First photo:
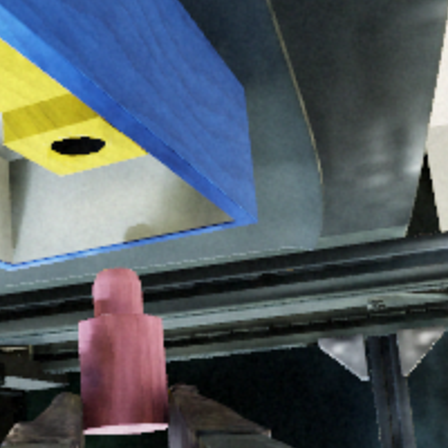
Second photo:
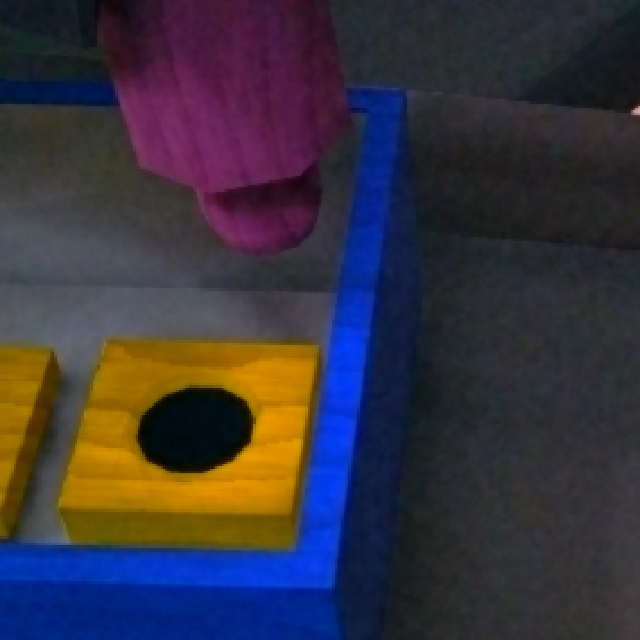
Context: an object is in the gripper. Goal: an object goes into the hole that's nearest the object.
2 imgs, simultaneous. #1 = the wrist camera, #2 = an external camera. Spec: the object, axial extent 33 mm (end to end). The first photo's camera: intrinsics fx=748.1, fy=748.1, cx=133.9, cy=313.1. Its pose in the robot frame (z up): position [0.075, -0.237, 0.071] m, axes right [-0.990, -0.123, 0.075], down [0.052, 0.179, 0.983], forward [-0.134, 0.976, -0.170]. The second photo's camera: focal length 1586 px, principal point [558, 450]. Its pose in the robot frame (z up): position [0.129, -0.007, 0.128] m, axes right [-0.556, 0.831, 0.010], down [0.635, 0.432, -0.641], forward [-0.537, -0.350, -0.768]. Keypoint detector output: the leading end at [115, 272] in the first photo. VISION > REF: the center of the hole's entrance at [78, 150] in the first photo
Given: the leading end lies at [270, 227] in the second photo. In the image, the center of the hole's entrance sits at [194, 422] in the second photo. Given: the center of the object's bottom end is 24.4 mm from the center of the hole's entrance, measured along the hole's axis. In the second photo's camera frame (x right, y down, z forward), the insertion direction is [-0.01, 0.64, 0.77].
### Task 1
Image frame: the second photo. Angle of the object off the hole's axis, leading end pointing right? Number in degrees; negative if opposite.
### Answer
3

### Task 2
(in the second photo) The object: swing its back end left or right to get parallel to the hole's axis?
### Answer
right

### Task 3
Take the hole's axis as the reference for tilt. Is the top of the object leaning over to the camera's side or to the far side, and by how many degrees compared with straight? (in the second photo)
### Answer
To the far side, 3 degrees.

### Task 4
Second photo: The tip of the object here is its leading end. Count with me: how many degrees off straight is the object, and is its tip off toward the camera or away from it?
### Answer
3 degrees, toward the camera.
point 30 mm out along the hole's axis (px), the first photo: [87, 292]
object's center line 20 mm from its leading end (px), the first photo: [121, 366]
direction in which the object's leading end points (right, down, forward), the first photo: [-0.07, -0.97, 0.25]
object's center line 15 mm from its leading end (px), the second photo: [232, 82]
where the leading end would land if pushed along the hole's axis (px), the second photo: [302, 413]
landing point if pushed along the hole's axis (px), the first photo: [108, 163]
